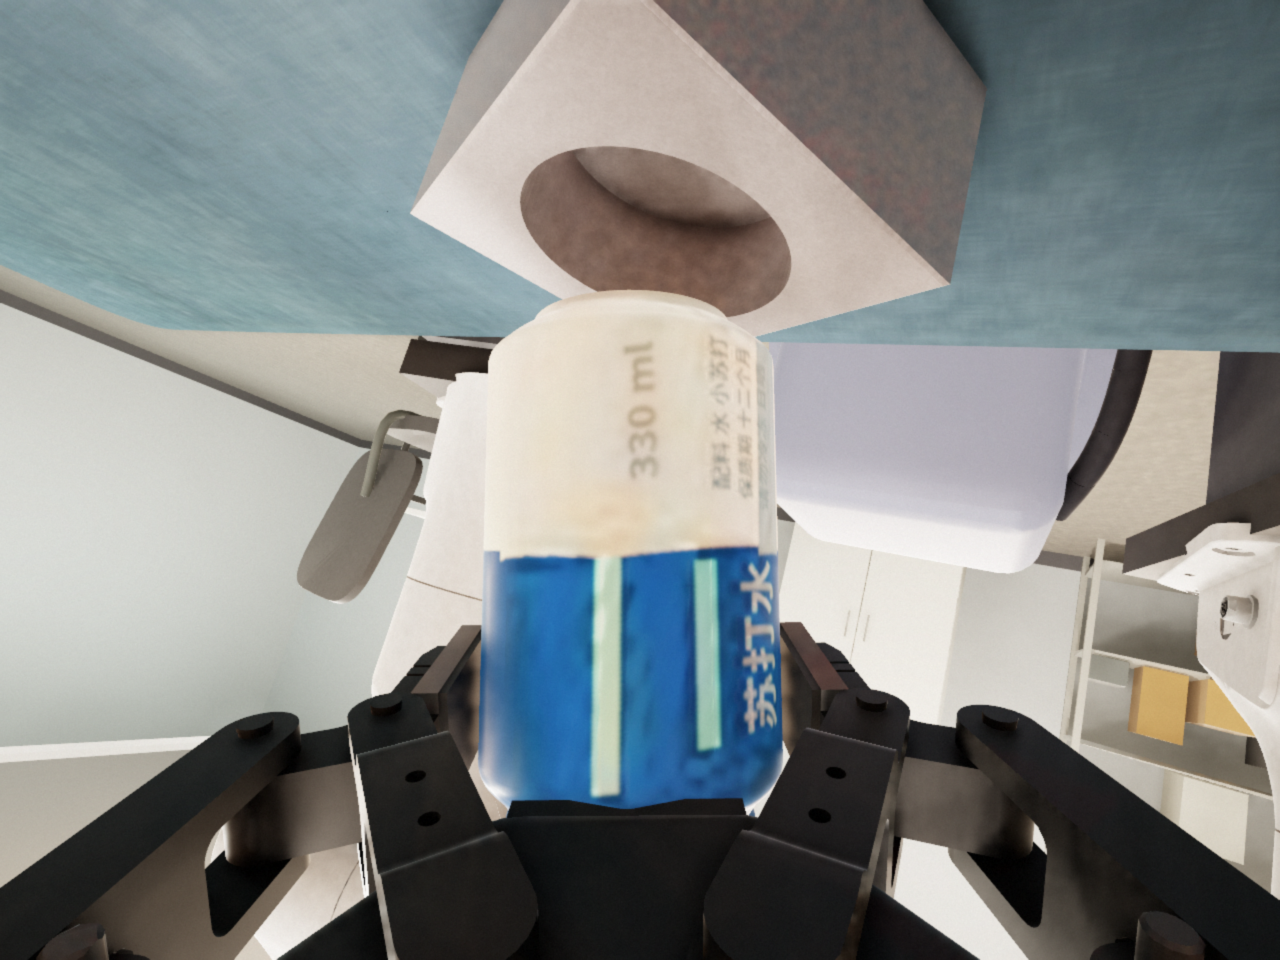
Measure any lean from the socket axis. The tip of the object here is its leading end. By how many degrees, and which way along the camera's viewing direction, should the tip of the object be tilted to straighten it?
3° away from the camera
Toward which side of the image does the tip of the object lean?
Left
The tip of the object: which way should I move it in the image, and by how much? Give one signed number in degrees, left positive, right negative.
-16°
